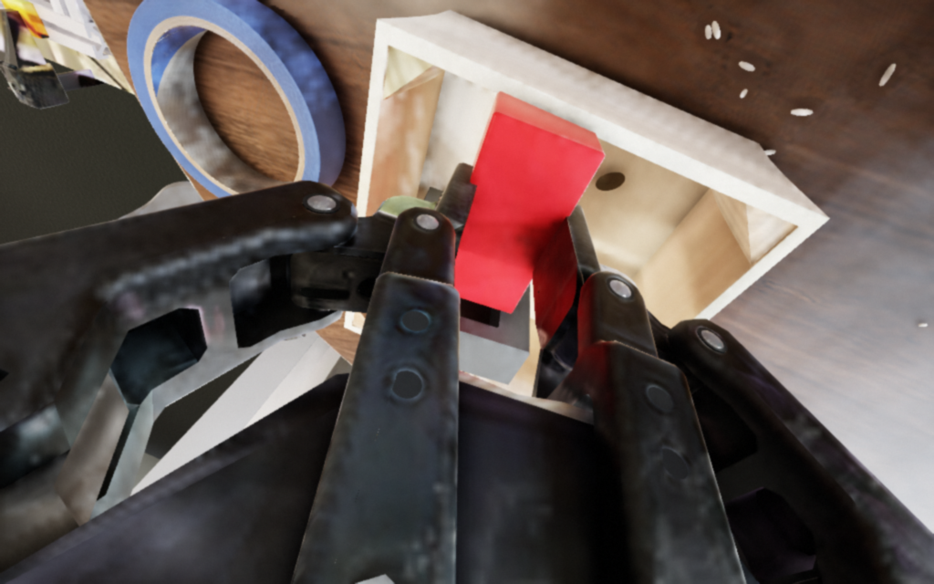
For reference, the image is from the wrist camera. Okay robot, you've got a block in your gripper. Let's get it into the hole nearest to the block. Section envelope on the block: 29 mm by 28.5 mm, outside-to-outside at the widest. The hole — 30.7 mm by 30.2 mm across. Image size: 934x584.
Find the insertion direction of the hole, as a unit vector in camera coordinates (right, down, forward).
[-0.29, 0.69, 0.67]
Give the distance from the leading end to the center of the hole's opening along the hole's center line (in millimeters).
3.8 mm
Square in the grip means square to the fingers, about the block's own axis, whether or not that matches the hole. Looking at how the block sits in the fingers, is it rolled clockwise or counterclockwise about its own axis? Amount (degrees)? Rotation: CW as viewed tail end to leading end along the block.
counterclockwise, 1°
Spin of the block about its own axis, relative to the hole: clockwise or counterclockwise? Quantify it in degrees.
counterclockwise, 1°
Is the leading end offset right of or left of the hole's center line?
right
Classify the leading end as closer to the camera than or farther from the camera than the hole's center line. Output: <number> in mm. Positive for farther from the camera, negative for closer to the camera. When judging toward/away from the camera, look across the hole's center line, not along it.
+3.7
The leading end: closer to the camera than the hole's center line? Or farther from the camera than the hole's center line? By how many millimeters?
farther, 3.7 mm
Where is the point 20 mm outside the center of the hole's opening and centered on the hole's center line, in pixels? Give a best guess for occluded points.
(479, 244)
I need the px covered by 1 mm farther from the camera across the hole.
1.8
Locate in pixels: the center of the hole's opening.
(463, 286)
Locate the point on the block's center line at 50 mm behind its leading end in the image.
(533, 149)
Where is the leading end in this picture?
(476, 276)
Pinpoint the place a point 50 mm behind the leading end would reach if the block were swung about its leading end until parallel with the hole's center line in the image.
(531, 149)
